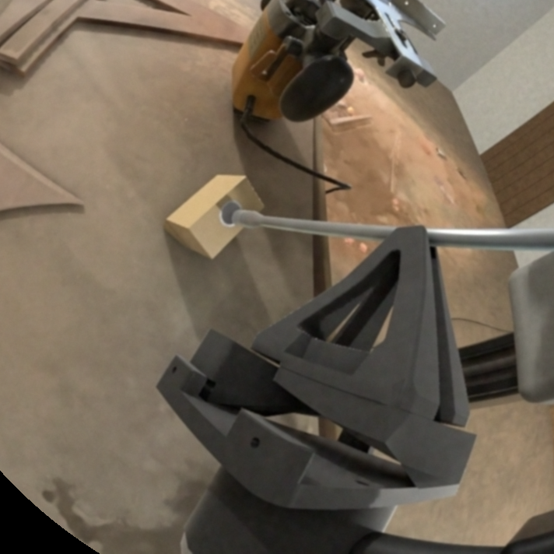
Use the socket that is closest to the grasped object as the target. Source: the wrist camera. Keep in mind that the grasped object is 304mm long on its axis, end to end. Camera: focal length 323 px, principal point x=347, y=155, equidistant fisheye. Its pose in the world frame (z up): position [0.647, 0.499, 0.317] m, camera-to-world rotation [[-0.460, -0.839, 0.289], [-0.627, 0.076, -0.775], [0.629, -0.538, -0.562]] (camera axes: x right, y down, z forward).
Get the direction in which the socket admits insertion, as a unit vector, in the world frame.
[0.51, 0.00, -0.86]
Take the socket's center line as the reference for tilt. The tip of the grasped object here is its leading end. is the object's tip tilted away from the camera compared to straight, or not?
yes
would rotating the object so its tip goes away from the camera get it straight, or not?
no
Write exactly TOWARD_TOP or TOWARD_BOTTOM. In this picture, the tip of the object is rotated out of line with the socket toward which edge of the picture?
TOWARD_BOTTOM
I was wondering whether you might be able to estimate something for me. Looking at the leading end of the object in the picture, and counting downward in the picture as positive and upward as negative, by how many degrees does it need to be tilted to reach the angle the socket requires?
-3°
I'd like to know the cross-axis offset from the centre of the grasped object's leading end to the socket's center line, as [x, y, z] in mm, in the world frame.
[4.1, 5.9, 2.4]
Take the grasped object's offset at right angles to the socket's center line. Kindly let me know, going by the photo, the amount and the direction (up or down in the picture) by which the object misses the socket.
Down, 2.3 mm
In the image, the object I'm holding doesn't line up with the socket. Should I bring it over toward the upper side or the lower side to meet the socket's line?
upper
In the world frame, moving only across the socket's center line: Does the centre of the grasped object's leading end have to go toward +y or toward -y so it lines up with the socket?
+y
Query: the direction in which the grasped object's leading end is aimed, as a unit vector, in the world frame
[0.42, -0.12, -0.90]
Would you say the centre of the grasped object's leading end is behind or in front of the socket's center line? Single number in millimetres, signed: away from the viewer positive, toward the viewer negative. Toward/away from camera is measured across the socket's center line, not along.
7.2
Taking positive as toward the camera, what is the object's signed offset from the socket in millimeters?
-7.2 mm
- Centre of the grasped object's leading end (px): x=238, y=217
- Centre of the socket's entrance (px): x=231, y=213
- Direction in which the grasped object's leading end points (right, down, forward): [-0.68, 0.13, 0.72]
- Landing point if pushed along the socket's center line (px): x=237, y=217
